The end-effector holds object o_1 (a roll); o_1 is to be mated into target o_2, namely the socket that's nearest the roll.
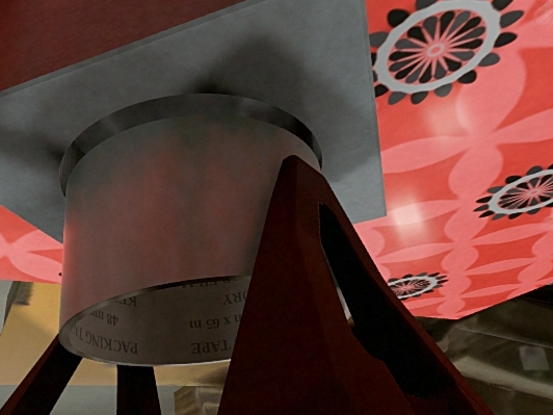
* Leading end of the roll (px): [196, 198]
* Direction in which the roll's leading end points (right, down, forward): [-0.11, -0.87, 0.49]
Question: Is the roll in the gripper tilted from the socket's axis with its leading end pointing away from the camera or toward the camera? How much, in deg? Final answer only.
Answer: 0°
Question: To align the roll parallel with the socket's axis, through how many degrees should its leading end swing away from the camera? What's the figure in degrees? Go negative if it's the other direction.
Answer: 0
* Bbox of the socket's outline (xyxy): [60, 93, 322, 242]
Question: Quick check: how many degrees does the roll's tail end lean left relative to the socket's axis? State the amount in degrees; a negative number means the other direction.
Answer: -1
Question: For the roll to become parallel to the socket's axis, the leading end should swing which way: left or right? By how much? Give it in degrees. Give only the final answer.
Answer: 1° right
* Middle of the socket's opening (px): [193, 184]
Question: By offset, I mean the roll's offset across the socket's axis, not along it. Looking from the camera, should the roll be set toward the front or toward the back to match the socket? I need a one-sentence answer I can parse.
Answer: It should be set toward the front.
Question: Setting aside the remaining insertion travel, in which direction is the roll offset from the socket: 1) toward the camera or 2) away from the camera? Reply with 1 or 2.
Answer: 2
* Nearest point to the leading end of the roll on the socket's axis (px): [194, 192]
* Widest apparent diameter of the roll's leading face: 255 px
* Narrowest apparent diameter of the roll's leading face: 135 px
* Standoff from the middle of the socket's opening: 3 mm
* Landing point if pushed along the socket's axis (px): [195, 190]
